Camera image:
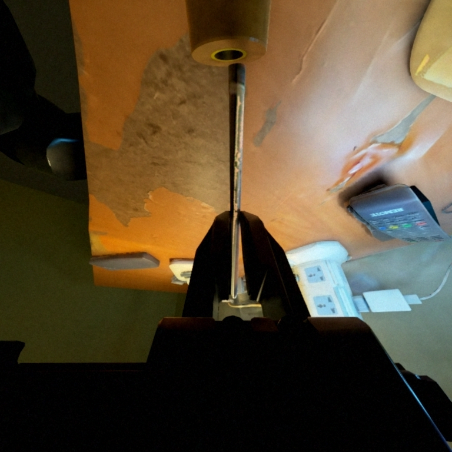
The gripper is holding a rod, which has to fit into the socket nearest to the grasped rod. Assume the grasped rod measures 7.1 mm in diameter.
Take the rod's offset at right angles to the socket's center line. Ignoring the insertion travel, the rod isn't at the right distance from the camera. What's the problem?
It's too far from the camera.

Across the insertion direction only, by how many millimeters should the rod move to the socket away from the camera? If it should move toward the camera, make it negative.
-2.6 mm

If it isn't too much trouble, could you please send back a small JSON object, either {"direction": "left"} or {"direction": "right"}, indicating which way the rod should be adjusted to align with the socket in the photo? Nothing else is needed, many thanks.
{"direction": "left"}

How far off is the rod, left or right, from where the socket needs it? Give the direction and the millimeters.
3.2 mm right

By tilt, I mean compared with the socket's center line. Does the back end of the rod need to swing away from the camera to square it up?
Yes

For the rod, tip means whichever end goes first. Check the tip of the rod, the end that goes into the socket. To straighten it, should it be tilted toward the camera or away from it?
Toward the camera
